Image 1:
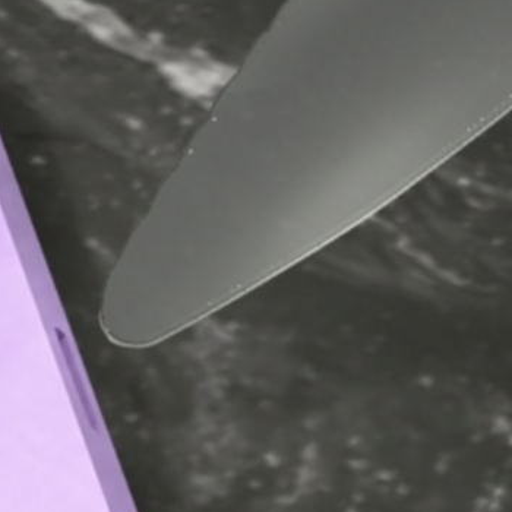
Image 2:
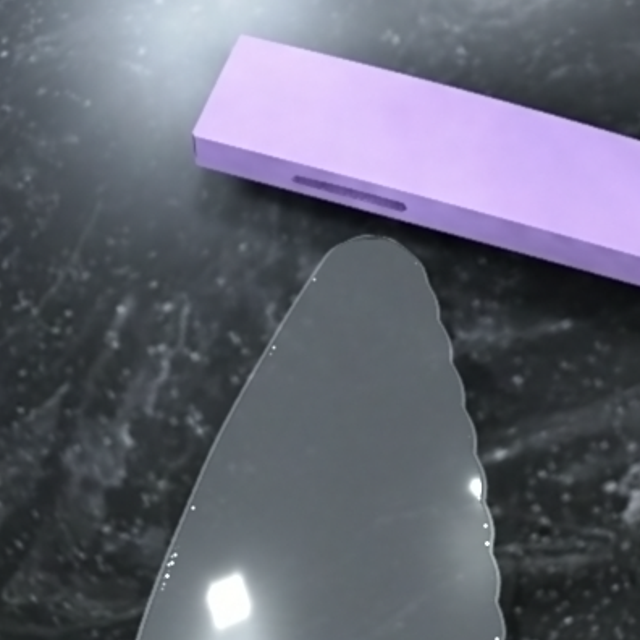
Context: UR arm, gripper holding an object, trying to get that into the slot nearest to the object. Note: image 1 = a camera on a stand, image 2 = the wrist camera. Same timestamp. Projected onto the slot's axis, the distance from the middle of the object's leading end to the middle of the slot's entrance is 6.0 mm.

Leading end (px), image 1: (103, 331)
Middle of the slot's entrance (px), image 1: (77, 380)
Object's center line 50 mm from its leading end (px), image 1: (330, 125)
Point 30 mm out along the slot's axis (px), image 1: (223, 273)
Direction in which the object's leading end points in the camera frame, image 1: [-0.73, 0.66, 0.18]
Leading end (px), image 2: (378, 234)
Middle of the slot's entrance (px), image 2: (349, 192)
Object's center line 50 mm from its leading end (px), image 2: (347, 479)
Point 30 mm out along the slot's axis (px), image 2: (307, 322)
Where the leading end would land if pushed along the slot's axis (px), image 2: (385, 210)
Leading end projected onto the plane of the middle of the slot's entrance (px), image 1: (74, 352)
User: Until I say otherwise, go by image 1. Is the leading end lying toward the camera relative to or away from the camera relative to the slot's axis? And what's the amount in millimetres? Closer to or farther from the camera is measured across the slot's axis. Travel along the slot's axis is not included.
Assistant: Away, 7 mm
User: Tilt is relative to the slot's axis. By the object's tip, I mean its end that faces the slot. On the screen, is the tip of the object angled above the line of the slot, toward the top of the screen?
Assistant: No
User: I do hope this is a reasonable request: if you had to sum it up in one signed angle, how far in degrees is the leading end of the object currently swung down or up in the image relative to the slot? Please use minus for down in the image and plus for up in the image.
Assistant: -6°
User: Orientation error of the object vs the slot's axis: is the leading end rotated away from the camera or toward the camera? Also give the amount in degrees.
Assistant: Toward, 5°
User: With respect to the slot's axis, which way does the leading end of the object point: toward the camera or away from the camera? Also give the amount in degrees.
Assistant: Toward, 5°
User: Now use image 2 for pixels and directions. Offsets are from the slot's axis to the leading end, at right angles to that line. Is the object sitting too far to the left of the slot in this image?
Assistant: No
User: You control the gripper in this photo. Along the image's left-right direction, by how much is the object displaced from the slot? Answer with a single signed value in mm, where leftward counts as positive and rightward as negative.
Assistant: -8 mm
